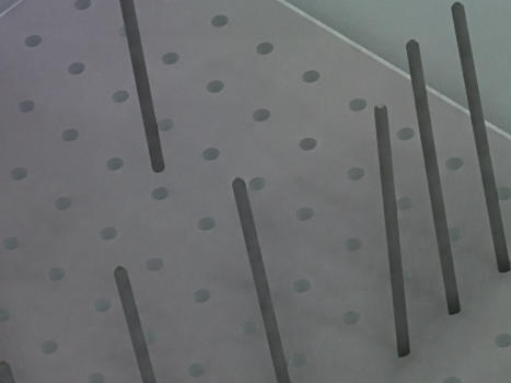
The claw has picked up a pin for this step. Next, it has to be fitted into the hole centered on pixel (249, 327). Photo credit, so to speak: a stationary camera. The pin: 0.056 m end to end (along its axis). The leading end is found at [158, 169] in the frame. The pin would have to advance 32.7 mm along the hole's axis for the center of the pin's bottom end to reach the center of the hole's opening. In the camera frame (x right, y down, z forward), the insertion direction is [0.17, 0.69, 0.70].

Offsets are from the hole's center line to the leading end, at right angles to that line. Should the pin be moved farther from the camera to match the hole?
Yes
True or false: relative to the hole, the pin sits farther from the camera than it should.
False
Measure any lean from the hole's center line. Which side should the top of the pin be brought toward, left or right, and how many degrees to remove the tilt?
Left, 2°
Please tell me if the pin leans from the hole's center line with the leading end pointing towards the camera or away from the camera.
Away
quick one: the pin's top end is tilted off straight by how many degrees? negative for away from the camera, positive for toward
+14°
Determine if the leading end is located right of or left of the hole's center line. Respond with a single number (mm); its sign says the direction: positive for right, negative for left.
-6.8
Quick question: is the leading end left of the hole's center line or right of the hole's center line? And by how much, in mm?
Left, 6.8 mm
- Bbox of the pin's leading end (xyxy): [152, 164, 165, 175]
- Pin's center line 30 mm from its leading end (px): [133, 37]
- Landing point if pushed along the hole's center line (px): [201, 344]
